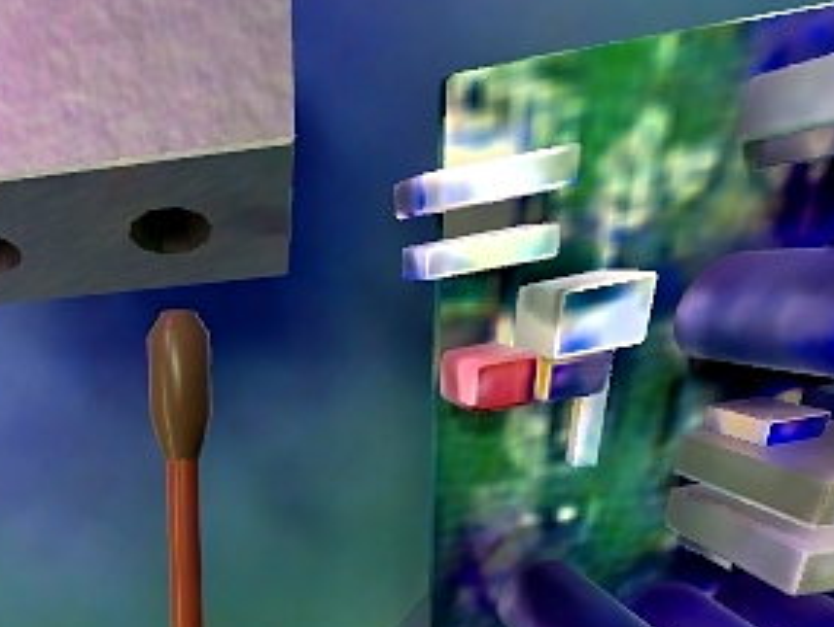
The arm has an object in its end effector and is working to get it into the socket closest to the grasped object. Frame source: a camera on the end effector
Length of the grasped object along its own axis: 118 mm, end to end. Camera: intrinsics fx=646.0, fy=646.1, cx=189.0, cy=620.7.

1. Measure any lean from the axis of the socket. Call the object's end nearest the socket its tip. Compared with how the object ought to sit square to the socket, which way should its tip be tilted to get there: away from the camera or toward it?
Away from the camera
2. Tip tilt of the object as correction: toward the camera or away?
As correction, the tip should be tilted 12° away from the camera.
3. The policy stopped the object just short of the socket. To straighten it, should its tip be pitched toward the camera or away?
Its tip should be pitched away from the camera.
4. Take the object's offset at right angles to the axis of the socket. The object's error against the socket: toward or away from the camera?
Toward
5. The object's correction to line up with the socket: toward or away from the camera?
Away
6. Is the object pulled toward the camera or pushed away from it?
pulled
